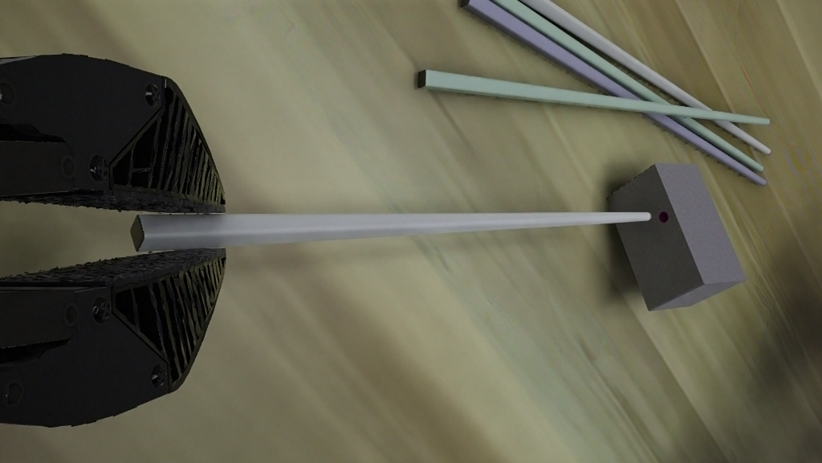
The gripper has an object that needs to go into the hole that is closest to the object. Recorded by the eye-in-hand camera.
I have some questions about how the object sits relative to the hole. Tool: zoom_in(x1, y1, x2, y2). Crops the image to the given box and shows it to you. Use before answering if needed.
zoom_in(580, 150, 690, 260)
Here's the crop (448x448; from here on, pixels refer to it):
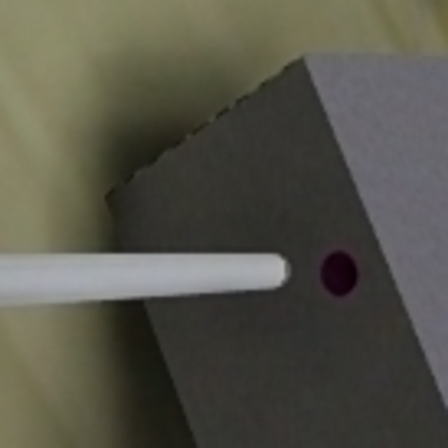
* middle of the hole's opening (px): (339, 274)
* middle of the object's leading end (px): (275, 271)
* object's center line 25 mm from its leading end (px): (153, 275)
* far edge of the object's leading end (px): (259, 271)
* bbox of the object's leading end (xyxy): [260, 253, 291, 288]
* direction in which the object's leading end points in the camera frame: [0.76, -0.03, 0.65]
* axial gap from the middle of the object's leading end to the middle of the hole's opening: 17.1 mm
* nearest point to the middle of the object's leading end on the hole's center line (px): (239, 277)
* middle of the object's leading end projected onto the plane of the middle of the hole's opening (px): (375, 268)
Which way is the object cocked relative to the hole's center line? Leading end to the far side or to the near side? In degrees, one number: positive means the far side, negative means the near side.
+11
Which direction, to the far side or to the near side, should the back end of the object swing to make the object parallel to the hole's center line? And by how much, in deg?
11 degrees to the far side
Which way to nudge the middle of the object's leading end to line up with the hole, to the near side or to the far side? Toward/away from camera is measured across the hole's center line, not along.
far side
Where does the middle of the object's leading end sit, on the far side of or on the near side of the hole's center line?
near side
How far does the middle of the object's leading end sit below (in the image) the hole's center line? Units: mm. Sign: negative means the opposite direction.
-0.6
